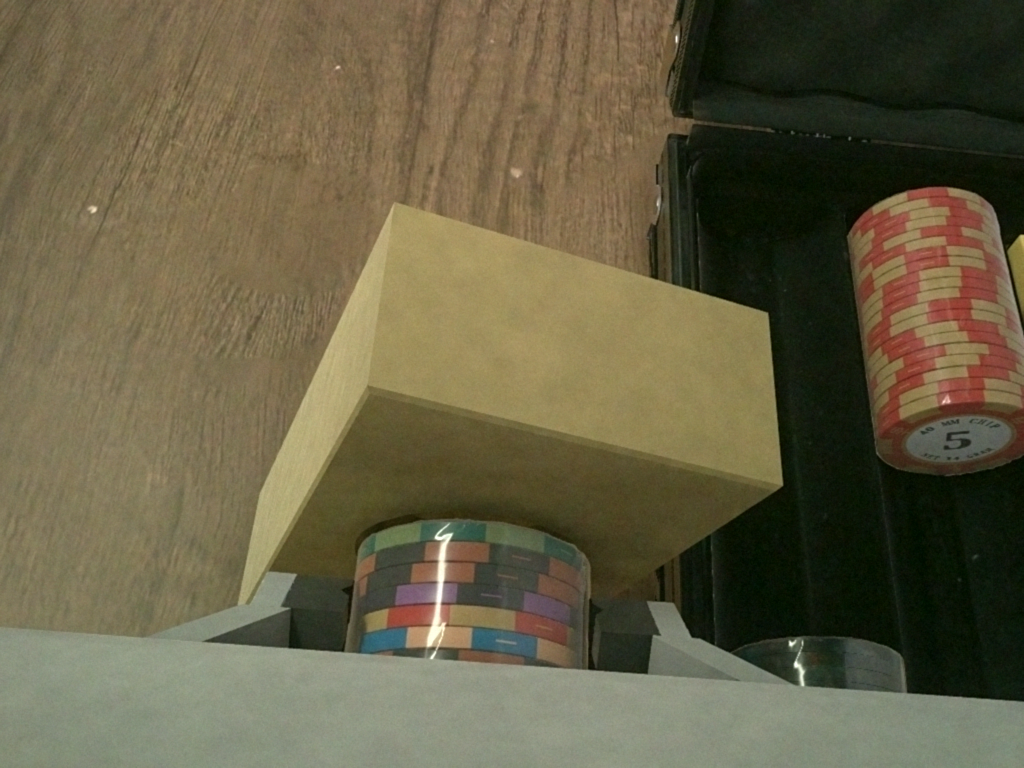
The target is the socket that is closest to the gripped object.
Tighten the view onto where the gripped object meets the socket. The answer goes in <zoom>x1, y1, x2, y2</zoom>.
<zoom>280, 248, 800, 768</zoom>
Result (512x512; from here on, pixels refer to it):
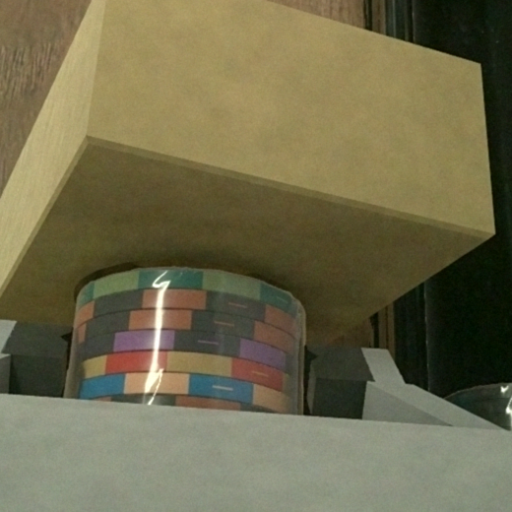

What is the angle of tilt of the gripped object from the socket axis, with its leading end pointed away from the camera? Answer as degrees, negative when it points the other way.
-2

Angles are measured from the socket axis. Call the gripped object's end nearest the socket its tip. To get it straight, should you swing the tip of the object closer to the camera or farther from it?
farther

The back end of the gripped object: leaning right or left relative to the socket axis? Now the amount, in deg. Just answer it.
0°

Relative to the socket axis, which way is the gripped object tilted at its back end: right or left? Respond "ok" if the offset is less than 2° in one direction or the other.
ok

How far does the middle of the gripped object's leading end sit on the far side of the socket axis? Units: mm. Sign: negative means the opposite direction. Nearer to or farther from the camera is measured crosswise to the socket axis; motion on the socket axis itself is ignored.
-4.8
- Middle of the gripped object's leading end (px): [191, 305]
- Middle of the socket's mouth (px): [188, 306]
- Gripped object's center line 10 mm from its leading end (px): [187, 360]
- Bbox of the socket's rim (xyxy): [74, 259, 301, 345]
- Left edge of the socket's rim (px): [72, 298]
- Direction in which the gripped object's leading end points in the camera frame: [0.06, -0.88, 0.48]
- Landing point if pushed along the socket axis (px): [192, 297]
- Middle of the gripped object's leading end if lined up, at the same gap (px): [187, 315]
